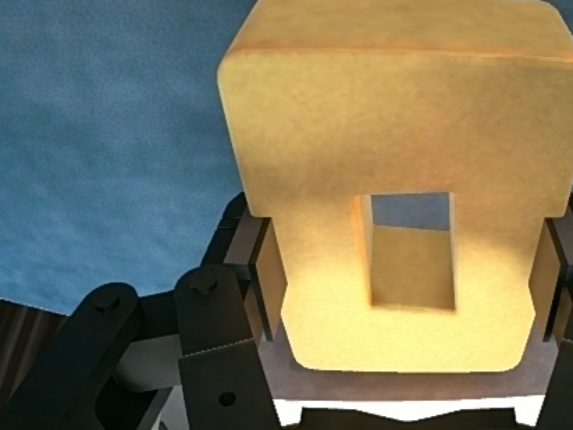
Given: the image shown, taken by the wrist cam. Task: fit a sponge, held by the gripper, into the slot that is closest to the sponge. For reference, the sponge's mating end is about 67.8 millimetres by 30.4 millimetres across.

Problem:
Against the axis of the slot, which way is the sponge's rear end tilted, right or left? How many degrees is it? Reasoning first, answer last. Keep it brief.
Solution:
Leading end at [405, 332]
50 mm back along its center line: [412, 220]
If it were straight, that would be at [395, 242]
The difference has a component of 19.6 px right
At about 4.14 px/mm, that's 19.6 / 4.14 = 4.7 mm
Its rear end leans asin(4.7 / 50) = 5° that way, so its leading end points left
Answer: right, 5 degrees
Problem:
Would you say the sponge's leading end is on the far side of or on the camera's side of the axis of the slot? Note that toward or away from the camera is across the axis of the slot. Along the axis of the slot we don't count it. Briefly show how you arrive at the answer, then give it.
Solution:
Leading end at [405, 332], slot at [399, 324]
Gap along the axis ≈ 4.6 mm
Pushed straight in, it lands at [406, 338]
Its miss has a component of 15.0 px towards the camera
Scale that way ≈ 2.76 px/mm
Offset = 15.0 / 2.76 = 5.4 mm
Answer: camera's side
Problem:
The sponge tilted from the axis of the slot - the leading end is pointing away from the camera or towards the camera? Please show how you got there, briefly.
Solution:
If it were straight, the sponge would be seen about 25° from end-on
It's seen about 33° from end-on
Its rear end leans 33 - 25 = 8° away from the camera, so its leading end points towards the camera
Answer: towards
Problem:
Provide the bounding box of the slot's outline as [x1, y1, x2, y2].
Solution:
[288, 277, 511, 370]
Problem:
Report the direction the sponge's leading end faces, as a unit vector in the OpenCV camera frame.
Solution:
[-0.04, 0.74, 0.67]
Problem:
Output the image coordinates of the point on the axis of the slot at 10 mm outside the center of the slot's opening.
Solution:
[397, 310]
